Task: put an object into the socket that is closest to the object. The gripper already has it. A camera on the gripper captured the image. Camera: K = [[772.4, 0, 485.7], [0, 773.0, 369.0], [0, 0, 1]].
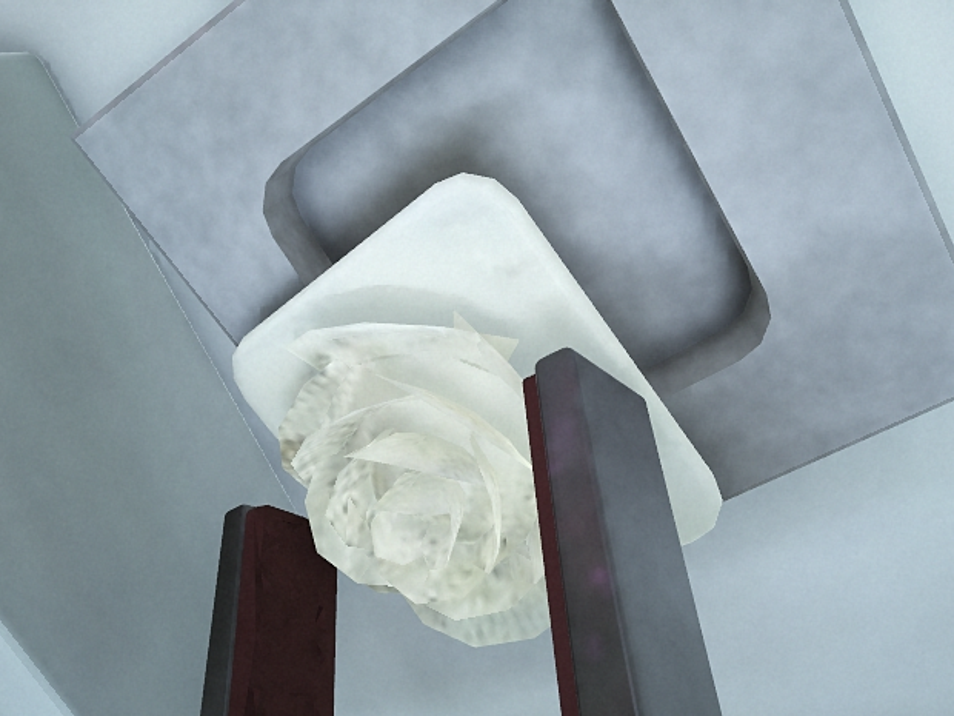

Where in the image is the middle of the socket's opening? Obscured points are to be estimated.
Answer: (507, 266)

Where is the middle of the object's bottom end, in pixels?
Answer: (458, 428)

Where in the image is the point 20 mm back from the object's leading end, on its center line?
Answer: (409, 508)

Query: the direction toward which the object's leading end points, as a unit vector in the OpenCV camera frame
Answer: [0.31, -0.48, 0.82]

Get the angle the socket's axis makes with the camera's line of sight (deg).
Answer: 17°

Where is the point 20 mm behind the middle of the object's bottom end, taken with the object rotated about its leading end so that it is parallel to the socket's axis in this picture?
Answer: (438, 500)

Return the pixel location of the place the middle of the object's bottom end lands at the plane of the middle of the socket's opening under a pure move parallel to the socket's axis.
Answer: (469, 391)

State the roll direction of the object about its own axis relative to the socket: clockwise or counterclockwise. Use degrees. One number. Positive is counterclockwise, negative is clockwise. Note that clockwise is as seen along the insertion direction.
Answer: +4

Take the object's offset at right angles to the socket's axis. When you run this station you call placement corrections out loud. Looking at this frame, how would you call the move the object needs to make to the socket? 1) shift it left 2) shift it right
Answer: 2

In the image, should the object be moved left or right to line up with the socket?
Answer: Right

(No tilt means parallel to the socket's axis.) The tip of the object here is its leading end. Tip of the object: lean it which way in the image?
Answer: Left

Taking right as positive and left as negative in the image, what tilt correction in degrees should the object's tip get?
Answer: -10°

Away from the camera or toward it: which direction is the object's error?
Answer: Away from the camera.

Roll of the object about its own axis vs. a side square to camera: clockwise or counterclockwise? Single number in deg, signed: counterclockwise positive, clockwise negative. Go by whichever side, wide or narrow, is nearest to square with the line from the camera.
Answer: -25

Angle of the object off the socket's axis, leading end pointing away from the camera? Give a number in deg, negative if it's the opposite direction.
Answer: -9

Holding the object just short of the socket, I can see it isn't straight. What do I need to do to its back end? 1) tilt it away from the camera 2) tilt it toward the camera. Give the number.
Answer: 2
